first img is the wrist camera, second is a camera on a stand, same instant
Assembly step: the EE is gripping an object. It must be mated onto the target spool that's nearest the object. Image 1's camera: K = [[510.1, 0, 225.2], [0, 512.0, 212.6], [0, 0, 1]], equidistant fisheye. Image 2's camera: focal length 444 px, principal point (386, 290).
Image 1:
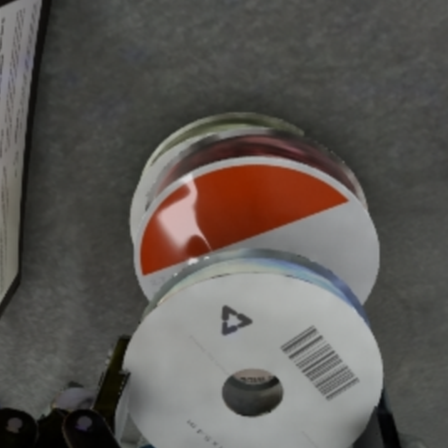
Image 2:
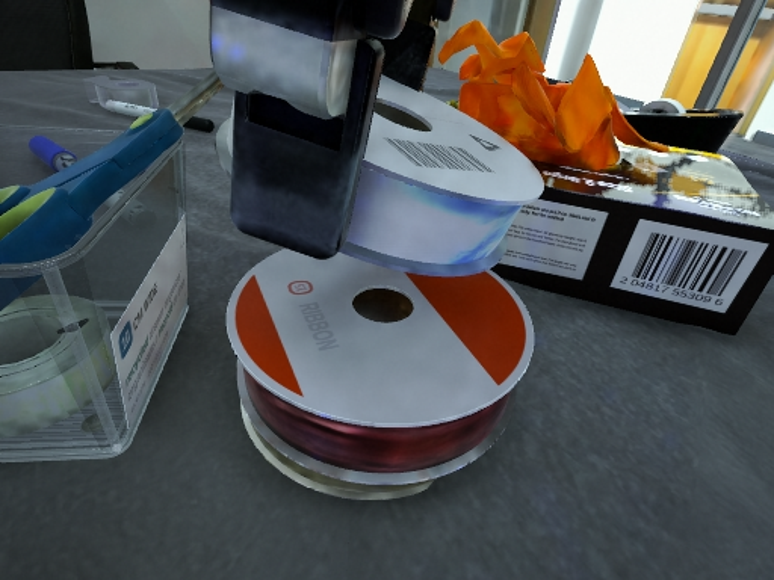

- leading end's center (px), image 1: (254, 359)
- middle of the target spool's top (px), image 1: (256, 270)
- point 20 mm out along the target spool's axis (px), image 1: (255, 305)
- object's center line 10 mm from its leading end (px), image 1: (254, 376)
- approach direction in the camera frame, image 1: [0.06, -0.55, 0.83]
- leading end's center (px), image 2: (371, 182)
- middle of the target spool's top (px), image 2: (383, 302)
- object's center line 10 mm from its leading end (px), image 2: (384, 148)
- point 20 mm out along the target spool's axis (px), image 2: (388, 249)
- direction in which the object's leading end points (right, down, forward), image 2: [-0.36, 0.75, 0.55]
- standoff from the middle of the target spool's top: 41 mm
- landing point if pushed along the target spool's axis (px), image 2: (364, 300)
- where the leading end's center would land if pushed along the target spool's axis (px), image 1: (255, 282)

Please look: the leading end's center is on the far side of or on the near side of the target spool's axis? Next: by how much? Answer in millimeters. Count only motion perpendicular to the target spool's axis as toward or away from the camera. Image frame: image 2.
0 mm

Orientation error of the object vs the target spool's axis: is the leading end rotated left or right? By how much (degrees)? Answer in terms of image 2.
16 degrees left

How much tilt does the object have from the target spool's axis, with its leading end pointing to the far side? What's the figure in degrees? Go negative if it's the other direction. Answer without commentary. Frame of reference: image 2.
1

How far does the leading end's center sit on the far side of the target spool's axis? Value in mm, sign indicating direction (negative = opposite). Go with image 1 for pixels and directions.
6

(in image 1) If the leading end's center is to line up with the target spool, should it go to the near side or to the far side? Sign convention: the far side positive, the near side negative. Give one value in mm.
-6

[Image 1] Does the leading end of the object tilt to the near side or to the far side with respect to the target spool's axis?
far side

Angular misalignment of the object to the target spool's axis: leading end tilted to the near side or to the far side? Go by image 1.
far side
